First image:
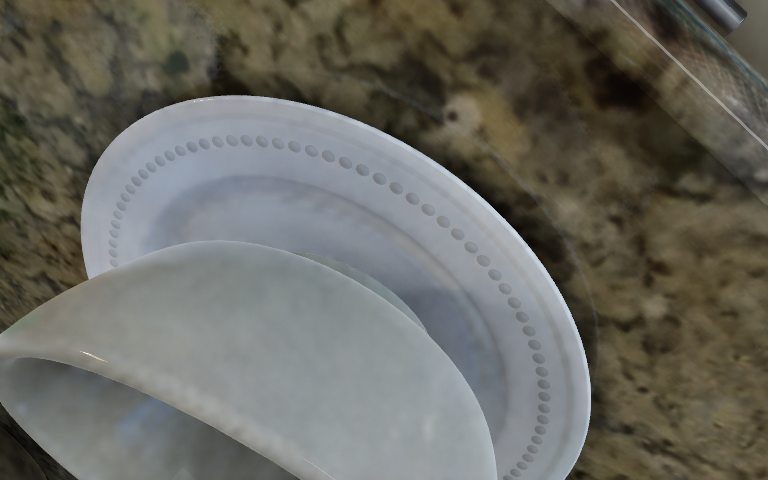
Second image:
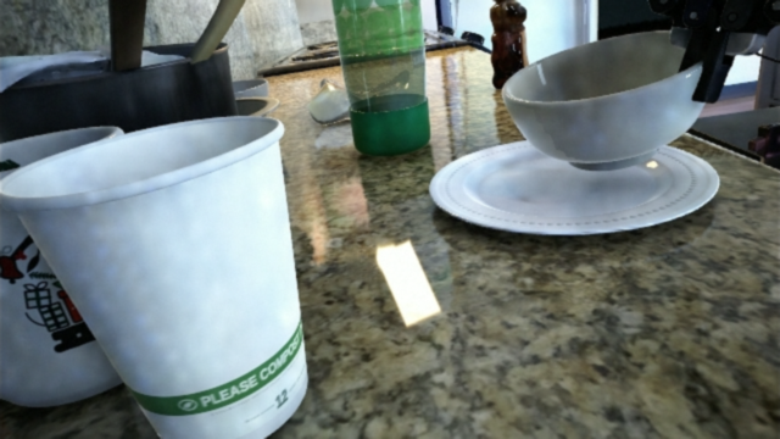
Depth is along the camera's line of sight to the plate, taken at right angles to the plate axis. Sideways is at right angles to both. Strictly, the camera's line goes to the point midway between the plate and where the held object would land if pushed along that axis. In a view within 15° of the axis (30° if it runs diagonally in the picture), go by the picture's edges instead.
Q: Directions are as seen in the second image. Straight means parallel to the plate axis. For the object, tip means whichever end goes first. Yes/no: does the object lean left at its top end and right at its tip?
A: yes

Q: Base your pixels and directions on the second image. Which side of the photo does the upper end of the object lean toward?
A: The left.

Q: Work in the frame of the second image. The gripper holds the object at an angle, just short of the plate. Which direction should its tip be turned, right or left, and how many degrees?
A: Left, 7 degrees

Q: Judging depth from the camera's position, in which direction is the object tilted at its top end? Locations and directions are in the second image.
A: Toward the camera's position

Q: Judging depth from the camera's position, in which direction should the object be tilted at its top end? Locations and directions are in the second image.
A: Away from the camera's position

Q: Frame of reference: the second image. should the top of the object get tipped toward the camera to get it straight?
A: no

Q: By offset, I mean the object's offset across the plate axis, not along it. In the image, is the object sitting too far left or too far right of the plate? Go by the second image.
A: Right

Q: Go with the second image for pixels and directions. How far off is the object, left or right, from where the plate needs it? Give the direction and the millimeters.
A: 28 mm right

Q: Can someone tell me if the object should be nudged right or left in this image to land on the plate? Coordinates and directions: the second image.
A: It should be nudged left.

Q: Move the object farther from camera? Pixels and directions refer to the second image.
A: No

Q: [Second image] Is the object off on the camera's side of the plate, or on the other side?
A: the other side
